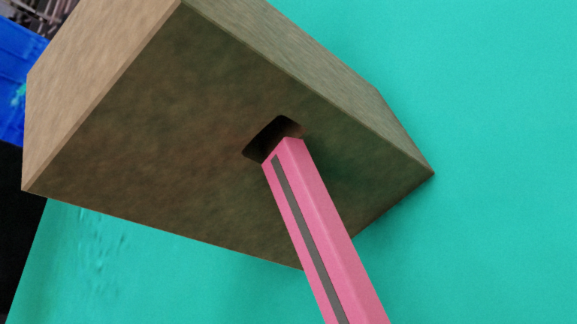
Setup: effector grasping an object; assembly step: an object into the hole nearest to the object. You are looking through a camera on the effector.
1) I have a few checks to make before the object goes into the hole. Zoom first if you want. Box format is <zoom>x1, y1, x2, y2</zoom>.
<zoom>140, 80, 330, 270</zoom>
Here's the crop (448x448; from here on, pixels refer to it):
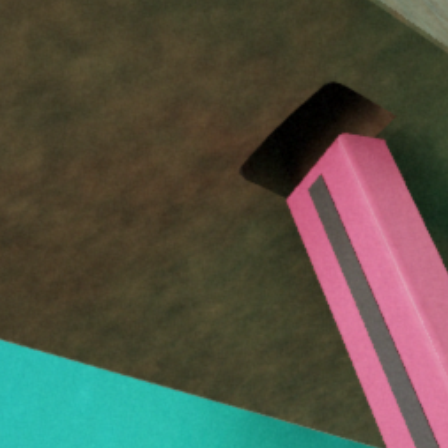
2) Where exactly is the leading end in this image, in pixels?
[332, 169]
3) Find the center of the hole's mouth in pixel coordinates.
[314, 144]
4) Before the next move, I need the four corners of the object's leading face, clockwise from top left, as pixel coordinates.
[337, 131], [384, 139], [328, 205], [282, 199]
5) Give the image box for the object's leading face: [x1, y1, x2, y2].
[282, 131, 384, 205]
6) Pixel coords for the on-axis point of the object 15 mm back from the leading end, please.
[386, 292]
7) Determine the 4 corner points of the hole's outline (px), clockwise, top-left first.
[231, 172], [329, 76], [397, 116], [301, 205]
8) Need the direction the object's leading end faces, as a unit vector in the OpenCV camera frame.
[-0.34, -0.77, 0.54]
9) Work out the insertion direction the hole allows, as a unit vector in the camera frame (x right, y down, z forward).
[-0.31, -0.70, 0.64]
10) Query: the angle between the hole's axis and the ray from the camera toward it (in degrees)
47
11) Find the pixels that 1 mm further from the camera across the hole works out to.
6.8
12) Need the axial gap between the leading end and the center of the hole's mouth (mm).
3
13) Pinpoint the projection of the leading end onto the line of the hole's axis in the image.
[322, 162]
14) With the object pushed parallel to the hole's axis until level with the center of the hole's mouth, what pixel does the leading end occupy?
[324, 151]
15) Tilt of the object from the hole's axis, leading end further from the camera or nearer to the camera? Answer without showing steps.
Nearer
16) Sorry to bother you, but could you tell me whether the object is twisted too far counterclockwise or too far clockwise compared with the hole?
Counterclockwise
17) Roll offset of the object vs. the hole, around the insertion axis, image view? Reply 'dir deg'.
ccw 14
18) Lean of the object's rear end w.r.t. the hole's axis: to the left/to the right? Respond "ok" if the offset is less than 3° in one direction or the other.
ok
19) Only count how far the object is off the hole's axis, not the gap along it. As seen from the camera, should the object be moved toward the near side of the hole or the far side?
near
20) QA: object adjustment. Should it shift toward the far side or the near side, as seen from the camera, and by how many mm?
Near side, 2 mm
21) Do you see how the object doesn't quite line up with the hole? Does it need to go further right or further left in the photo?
It needs to go further left.
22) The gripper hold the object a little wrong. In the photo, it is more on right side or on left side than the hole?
Right side
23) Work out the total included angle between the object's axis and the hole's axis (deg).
8
